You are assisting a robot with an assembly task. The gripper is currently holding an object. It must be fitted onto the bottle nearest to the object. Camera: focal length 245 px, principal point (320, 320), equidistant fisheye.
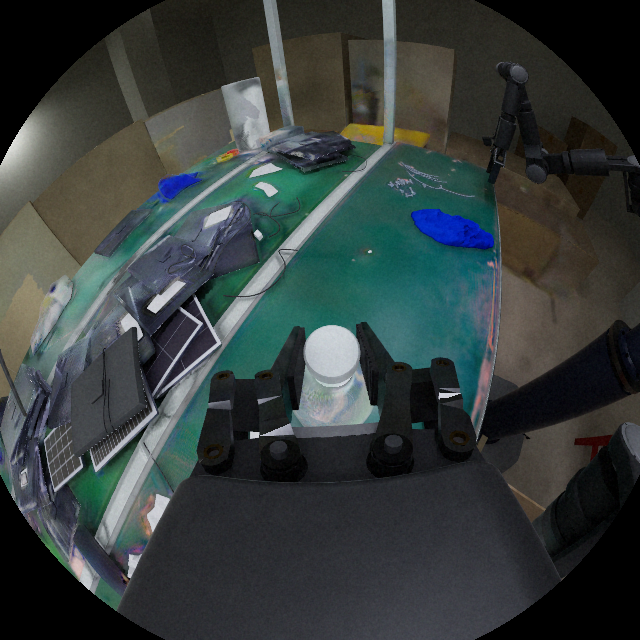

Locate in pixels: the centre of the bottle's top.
(332, 367)

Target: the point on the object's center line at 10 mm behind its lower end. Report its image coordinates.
(332, 353)

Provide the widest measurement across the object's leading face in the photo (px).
53

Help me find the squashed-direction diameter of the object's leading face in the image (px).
51

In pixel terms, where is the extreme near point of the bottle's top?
(334, 387)

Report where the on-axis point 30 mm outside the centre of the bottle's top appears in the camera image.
(331, 350)

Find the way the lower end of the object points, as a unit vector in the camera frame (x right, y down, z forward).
[0.06, 0.40, 0.91]

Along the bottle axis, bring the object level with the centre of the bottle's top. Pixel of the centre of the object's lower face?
(332, 365)

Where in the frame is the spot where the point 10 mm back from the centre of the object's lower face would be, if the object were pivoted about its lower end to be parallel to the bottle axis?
(331, 352)

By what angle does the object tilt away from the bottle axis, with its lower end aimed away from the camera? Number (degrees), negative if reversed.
7

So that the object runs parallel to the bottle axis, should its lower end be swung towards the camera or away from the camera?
towards
